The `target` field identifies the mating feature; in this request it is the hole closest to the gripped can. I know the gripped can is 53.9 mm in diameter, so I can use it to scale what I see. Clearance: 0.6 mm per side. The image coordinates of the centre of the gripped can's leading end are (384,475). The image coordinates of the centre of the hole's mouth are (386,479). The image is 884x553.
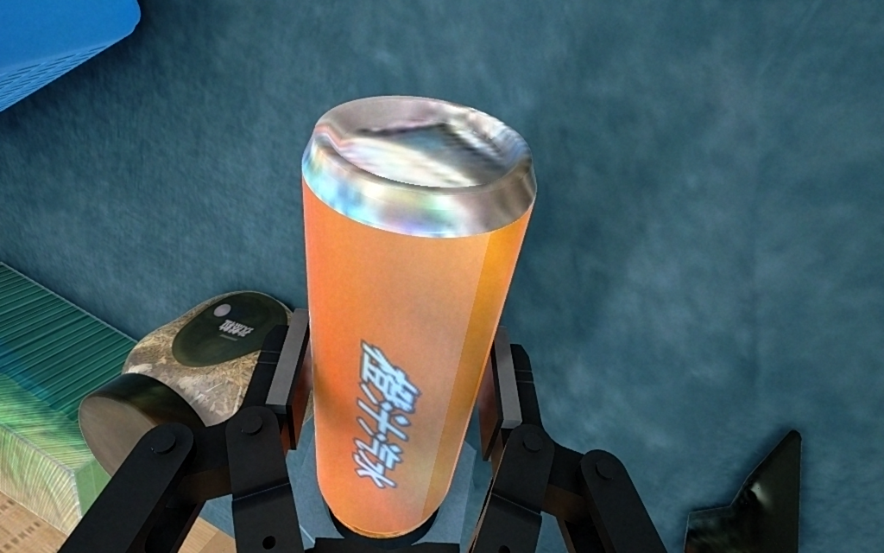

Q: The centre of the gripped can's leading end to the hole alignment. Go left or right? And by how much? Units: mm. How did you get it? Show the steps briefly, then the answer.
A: Leading end at (384,475), hole at (386,479)
Gap along the axis ≈ 10.3 mm
Pushed straight in, it lands at (384,479)
Its miss has a component of 2.0 px left
Scale that way ≈ 2.32 px/mm
Offset = 2.0 / 2.32 = 0.9 mm
So: right, 0.9 mm

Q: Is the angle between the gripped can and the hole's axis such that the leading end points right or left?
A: left

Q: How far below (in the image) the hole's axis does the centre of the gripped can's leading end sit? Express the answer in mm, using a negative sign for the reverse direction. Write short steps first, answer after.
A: Leading end at (384,475), hole at (386,479)
Gap along the axis ≈ 10.3 mm
Pushed straight in, it lands at (384,479)
Its miss has a component of 0.6 px toward the bottom of the picture
Scale that way ≈ 2.47 px/mm
Offset = 0.6 / 2.47 = 0.2 mm
So: 0.2

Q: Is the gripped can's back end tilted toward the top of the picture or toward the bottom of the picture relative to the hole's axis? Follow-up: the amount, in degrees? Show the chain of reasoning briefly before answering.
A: Leading end at (384,475)
50 mm back along its center line: (393,403)
If it were straight, that would be at (386,448)
The difference has a component of 46.4 px toward the top of the picture
At about 2.97 px/mm, that's 46.4 / 2.97 = 15.6 mm
Its back end leans asin(15.6 / 50) = 18° that way, so its leading end points toward the bottom of the picture
So: up, 18°
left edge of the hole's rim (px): (321,477)
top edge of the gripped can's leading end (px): (386,422)
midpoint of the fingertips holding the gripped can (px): (400,342)
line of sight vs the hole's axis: 9°
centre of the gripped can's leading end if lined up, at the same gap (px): (386,474)
